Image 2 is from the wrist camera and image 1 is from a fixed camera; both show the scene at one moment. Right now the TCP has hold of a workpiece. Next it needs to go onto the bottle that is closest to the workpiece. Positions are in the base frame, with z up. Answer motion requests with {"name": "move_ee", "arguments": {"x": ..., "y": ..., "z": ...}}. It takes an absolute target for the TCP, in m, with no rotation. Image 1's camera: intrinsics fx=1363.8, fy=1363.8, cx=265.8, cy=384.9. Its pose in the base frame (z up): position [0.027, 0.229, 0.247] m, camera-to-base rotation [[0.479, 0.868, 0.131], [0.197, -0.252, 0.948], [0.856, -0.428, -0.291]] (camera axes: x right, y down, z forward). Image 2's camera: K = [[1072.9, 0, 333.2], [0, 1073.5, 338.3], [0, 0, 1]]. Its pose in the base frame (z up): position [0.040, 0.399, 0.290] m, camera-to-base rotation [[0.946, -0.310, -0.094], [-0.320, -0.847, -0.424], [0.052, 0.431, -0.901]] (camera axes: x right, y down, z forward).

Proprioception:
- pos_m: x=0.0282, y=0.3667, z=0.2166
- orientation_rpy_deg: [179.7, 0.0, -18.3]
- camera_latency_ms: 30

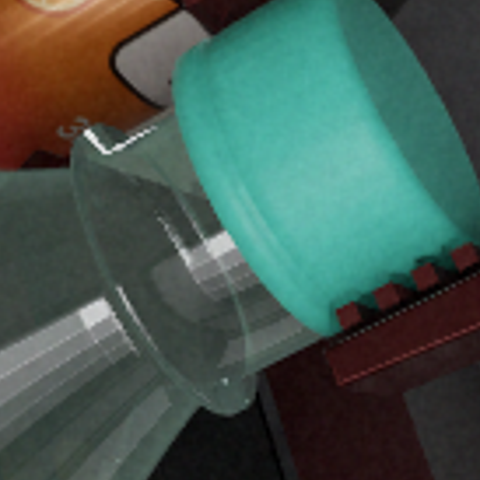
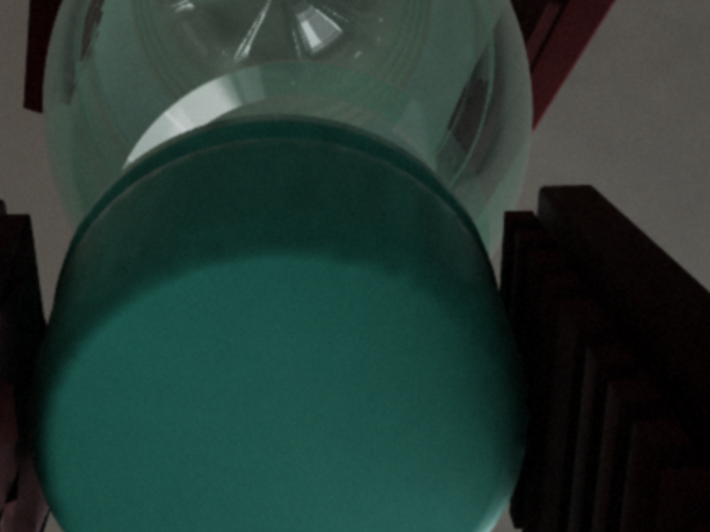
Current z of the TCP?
0.2166 m
